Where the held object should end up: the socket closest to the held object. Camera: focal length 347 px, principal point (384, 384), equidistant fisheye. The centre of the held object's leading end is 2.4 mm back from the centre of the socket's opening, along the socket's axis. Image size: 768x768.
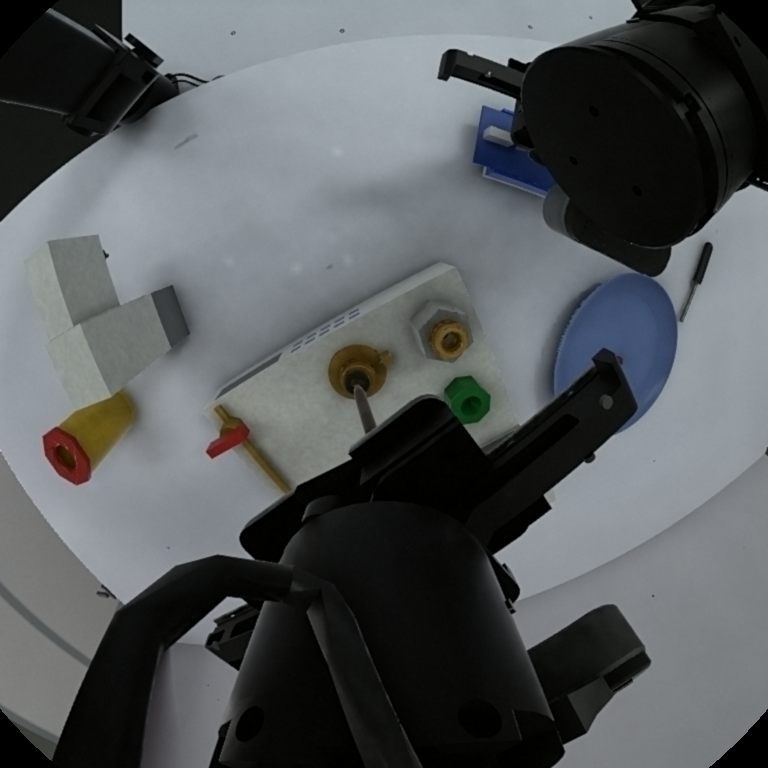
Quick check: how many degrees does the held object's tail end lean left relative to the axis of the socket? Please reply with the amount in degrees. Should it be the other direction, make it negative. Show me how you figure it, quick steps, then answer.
Leading end at (357, 386)
50 mm back along its center line: (369, 425)
If it were straight, that would be at (360, 424)
The difference has a component of 9.3 px right
At about 1.78 px/mm, that's 9.3 / 1.78 = 5.2 mm
Its tail end leans asin(5.2 / 50) = 6° that way, so its leading end points left
Final answer: -6

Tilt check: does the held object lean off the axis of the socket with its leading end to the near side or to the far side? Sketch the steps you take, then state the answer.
Leading end at (357, 386)
50 mm back along its center line: (369, 425)
If it were straight, that would be at (360, 424)
The difference has a component of 2.8 px to the far side
At about 1.52 px/mm, that's 2.8 / 1.52 = 1.8 mm
Its tail end leans asin(1.8 / 50) = 2° that way, so its leading end points to the near side
Final answer: Near side

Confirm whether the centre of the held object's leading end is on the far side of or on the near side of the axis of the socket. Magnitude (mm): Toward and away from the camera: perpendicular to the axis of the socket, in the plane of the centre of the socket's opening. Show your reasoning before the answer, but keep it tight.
Leading end at (357, 386), socket at (357, 384)
Gap along the axis ≈ 2.4 mm
Pushed straight in, it lands at (357, 385)
Its miss has a component of 0.7 px to the far side
Scale that way ≈ 1.31 px/mm
Offset = 0.7 / 1.31 = 0.5 mm
Final answer: Far side, 0.5 mm

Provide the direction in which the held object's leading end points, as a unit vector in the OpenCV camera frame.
[-0.21, -0.44, 0.88]
